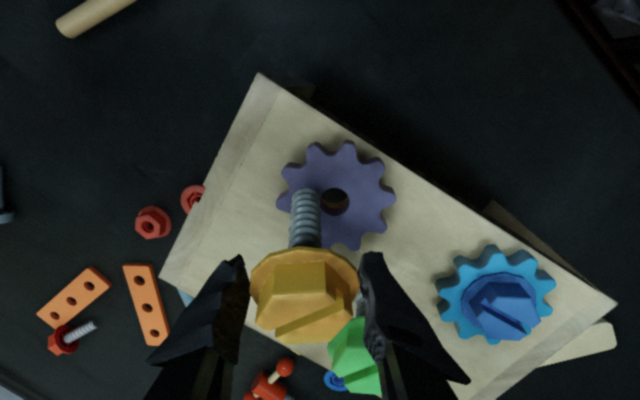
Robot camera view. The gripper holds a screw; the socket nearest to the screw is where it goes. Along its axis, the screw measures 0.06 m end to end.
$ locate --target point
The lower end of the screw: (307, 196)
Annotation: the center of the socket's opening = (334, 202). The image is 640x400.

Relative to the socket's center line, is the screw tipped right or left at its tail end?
Right
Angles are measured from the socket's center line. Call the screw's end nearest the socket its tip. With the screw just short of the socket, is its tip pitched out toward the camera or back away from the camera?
Out toward the camera
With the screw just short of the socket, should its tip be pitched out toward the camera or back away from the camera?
Back away from the camera
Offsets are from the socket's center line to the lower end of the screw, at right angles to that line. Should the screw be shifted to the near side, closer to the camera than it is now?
No
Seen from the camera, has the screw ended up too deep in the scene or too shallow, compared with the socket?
Too shallow
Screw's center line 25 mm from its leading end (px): (306, 236)
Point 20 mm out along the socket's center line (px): (331, 220)
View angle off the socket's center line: 21.5 degrees
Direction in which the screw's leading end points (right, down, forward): [-0.03, -0.60, 0.80]
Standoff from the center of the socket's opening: 4.9 mm
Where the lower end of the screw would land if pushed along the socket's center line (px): (308, 192)
